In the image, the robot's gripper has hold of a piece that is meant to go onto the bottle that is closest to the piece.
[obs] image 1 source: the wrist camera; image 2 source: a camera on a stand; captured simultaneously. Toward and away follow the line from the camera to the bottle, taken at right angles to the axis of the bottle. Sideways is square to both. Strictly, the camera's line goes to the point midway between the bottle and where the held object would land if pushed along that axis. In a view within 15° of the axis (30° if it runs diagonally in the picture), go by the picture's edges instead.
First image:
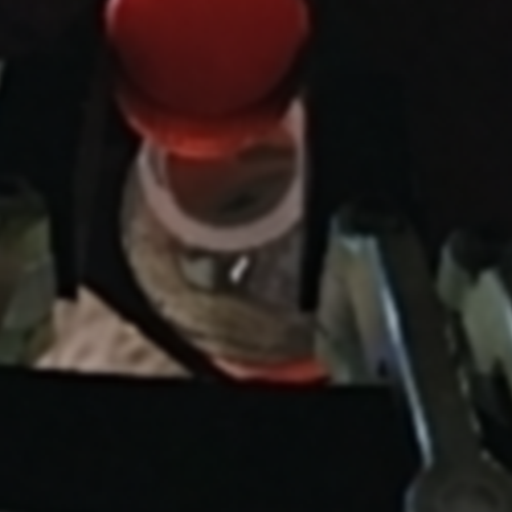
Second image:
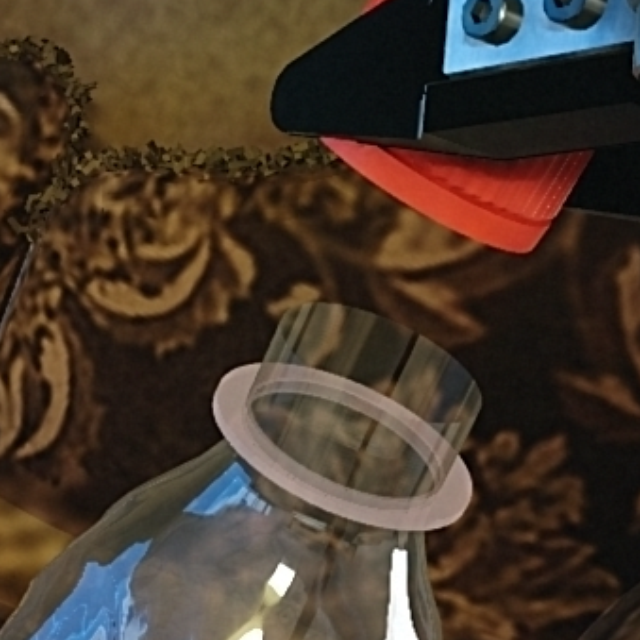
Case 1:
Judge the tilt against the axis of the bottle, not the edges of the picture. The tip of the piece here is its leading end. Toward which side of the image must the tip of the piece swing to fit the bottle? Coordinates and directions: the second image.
Right
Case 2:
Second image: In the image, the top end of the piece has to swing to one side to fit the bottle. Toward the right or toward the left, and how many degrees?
Toward the left, 7.3°
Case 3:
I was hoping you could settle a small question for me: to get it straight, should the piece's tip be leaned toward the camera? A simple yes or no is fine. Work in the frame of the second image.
No
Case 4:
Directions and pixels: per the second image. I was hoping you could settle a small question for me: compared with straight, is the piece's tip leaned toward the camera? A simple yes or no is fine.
Yes
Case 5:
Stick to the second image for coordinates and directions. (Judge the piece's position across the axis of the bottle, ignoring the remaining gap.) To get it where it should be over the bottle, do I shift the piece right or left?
right
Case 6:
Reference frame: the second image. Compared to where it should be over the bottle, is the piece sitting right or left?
left
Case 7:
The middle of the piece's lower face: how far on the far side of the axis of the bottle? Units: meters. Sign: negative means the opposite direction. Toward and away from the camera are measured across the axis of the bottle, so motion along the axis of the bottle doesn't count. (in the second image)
0.0056
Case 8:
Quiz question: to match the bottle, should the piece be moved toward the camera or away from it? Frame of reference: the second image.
Toward it
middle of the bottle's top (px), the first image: [228, 159]
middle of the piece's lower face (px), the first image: [205, 64]
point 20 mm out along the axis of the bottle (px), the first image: [210, 128]
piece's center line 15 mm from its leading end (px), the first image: [206, 30]
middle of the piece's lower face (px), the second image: [419, 177]
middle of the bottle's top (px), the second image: [346, 436]
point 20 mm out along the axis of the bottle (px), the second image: [412, 293]
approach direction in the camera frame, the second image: [-0.35, 0.83, 0.44]
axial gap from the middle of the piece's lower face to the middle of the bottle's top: 0.0310 m
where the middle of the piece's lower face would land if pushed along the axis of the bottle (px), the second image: [318, 402]
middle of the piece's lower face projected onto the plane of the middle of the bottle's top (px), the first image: [234, 121]
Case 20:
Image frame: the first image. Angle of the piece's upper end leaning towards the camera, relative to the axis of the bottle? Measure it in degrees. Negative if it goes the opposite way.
5.1
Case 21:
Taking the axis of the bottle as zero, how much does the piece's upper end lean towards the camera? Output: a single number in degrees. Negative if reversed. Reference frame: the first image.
5.1
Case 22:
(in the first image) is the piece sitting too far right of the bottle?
yes
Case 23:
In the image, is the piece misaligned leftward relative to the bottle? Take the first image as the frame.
No
